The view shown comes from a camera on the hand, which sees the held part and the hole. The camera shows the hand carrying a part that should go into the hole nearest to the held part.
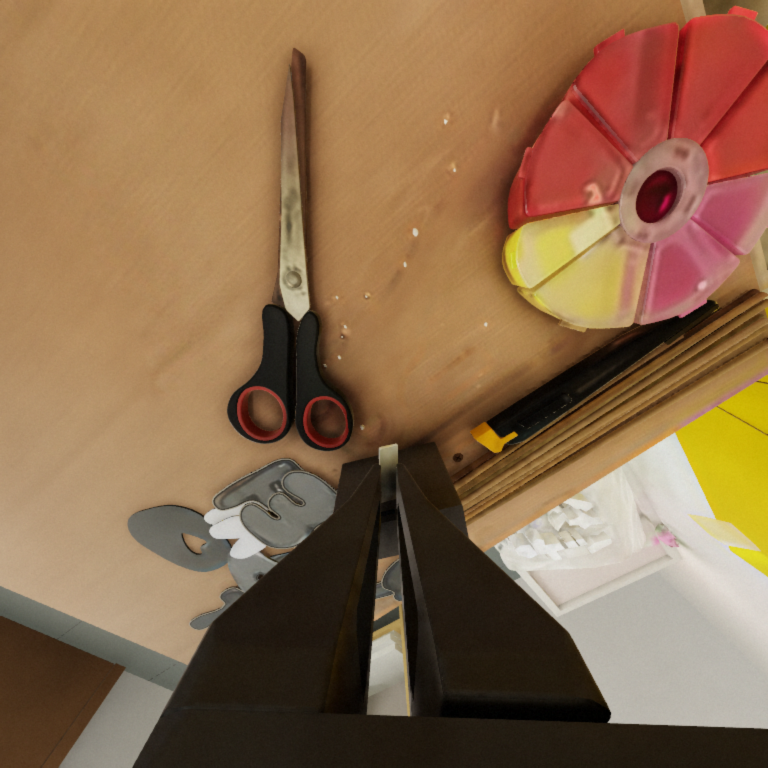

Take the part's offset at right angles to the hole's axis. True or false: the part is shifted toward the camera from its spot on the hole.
False
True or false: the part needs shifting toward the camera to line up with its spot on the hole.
True
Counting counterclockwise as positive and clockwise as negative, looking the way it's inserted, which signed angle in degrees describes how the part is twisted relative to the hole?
13°
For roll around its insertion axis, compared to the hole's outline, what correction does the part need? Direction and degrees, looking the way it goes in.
Clockwise 13°
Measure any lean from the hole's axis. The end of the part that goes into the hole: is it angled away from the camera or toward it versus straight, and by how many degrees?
Away from the camera, 4°
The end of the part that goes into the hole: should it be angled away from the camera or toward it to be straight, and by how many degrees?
Toward the camera, 4°
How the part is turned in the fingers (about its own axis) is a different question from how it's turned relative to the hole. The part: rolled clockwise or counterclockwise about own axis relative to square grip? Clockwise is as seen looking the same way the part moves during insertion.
counterclockwise
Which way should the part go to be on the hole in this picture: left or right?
left
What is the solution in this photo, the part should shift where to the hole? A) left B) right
A
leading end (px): [388, 499]
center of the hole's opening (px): [384, 513]
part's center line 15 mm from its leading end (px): [388, 474]
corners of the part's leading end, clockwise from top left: [379, 500], [397, 496], [398, 499], [380, 503]
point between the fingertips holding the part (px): [388, 474]
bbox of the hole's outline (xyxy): [374, 508, 395, 518]
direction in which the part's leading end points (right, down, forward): [0.02, 0.93, 0.35]
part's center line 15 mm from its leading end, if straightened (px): [380, 474]
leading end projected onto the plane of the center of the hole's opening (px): [390, 503]
